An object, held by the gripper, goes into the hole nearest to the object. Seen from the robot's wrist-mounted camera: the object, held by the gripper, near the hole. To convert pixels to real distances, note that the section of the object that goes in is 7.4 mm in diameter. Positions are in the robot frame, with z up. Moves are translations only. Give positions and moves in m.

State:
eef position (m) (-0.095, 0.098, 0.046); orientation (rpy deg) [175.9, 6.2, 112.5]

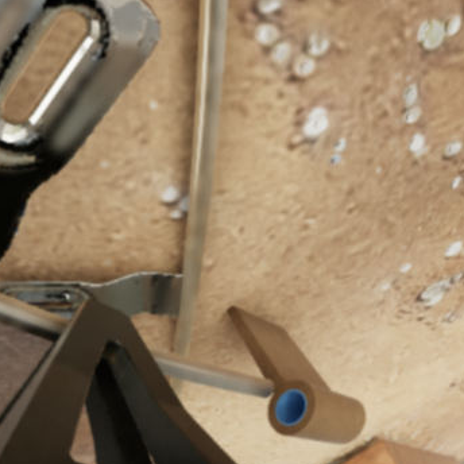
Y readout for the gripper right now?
0.098
